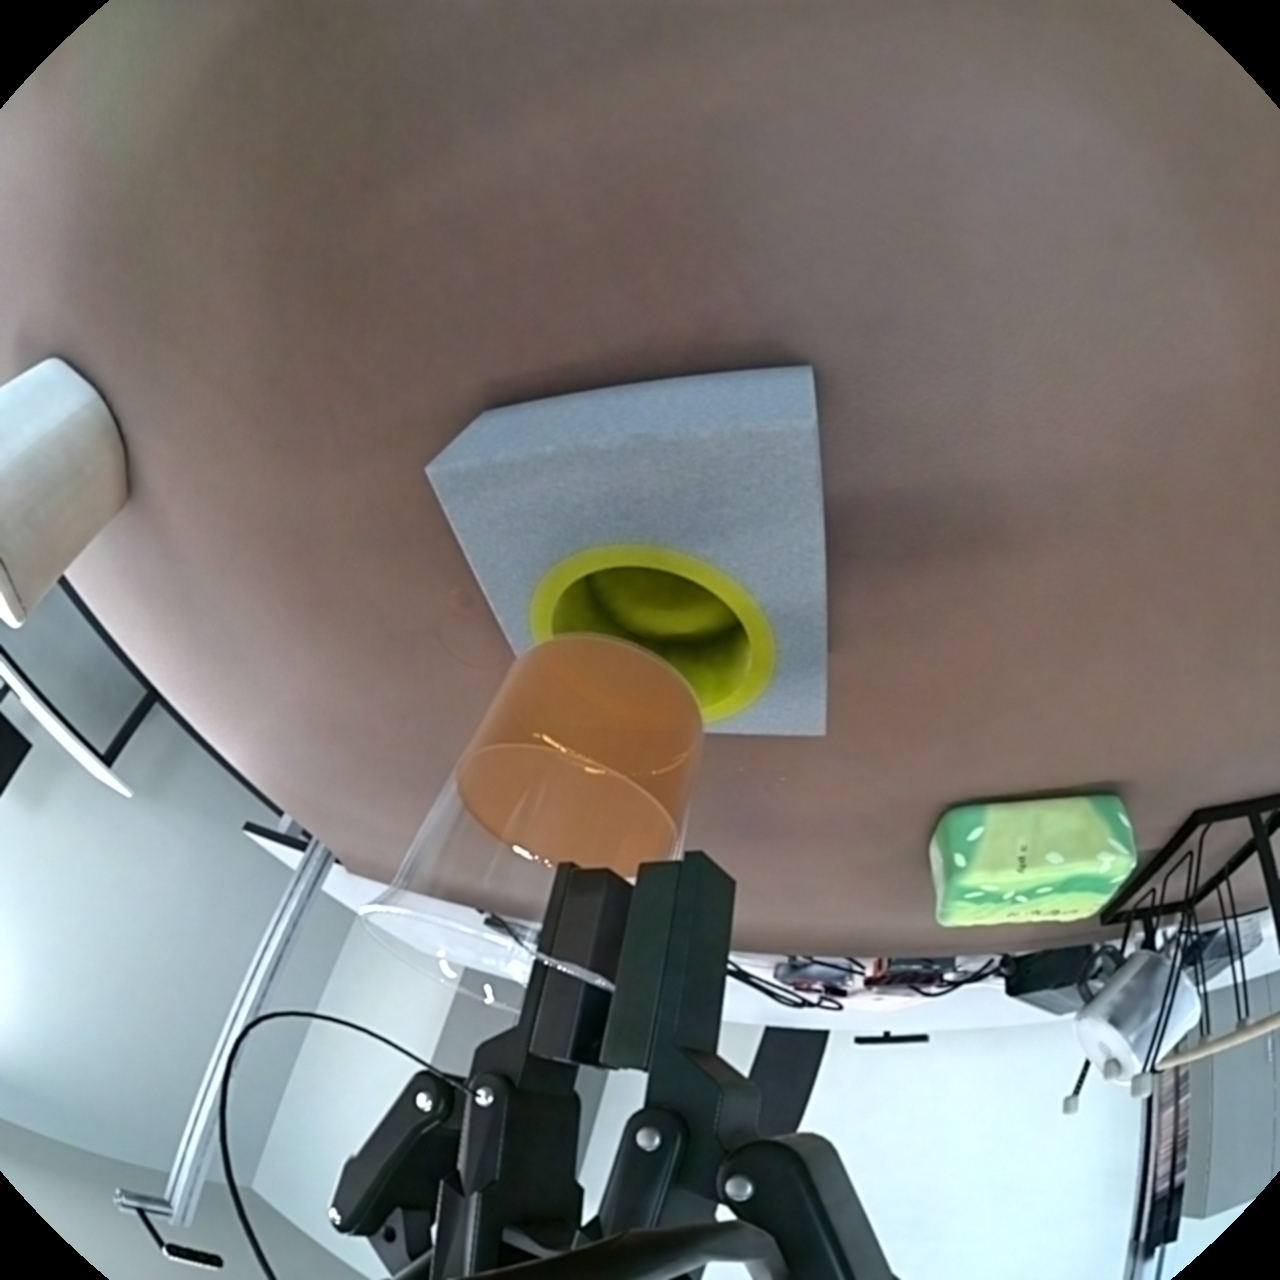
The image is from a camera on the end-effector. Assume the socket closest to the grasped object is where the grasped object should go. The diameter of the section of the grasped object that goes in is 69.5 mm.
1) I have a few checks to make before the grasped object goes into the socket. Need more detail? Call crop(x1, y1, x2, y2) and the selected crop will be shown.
crop(210, 450, 1000, 1240)
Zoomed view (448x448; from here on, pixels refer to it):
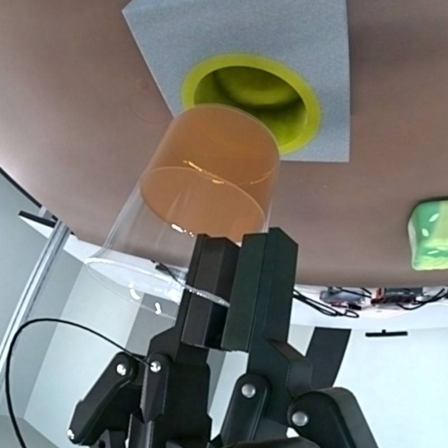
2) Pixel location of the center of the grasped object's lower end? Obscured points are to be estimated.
[224, 145]
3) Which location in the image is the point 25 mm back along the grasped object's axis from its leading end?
[212, 177]
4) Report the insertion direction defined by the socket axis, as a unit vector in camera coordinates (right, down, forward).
[0.23, -0.70, 0.68]
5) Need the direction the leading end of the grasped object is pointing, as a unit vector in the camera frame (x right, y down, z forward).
[0.22, -0.63, 0.74]
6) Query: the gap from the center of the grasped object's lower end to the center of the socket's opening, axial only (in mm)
29
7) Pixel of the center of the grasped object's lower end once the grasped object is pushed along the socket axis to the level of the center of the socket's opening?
[236, 111]
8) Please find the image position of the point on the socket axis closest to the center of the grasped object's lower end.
[238, 146]
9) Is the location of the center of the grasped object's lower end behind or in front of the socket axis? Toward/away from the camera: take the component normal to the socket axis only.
behind
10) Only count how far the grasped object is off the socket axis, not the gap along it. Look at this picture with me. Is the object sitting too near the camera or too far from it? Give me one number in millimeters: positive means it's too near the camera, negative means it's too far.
-3 mm
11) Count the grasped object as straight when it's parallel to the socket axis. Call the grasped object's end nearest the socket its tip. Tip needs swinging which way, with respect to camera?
Toward the camera.
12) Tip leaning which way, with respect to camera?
Away from the camera.
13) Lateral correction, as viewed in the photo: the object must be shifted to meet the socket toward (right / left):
Right
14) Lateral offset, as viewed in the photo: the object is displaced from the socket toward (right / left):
Left
